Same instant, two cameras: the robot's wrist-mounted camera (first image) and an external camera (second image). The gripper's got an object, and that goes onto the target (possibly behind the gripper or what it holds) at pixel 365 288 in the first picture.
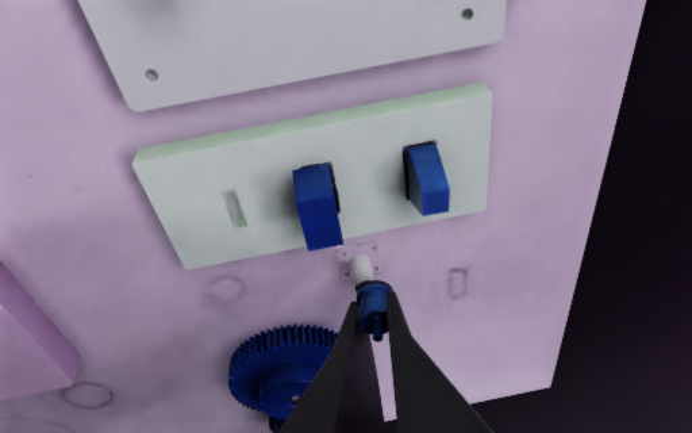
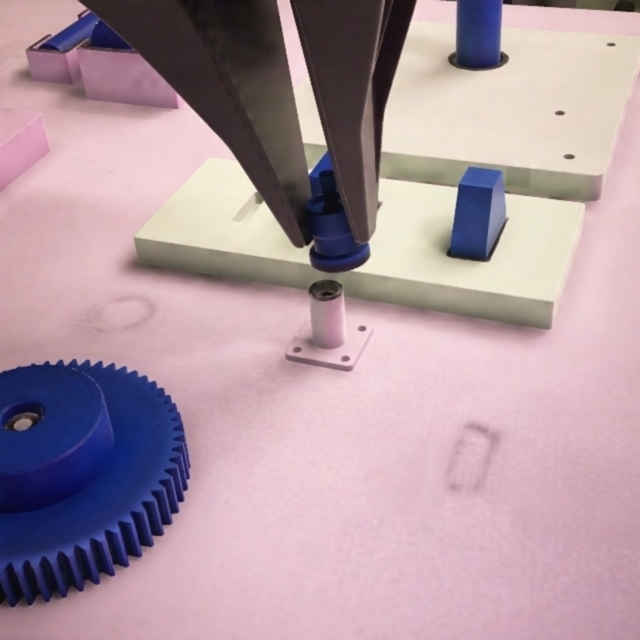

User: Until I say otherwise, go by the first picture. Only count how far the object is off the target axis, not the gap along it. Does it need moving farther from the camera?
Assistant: Yes.
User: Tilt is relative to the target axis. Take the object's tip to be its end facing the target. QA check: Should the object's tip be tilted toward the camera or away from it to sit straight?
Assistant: The tip should be tilted 5.4° toward the camera.
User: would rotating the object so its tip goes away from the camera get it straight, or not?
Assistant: no
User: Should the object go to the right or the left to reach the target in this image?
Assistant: The left
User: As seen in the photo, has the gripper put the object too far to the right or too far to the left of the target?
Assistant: It has put it too far to the right.
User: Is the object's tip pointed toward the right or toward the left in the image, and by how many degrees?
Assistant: Toward the right, 7.4°
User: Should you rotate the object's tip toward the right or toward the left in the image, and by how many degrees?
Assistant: Toward the left, 7.4°
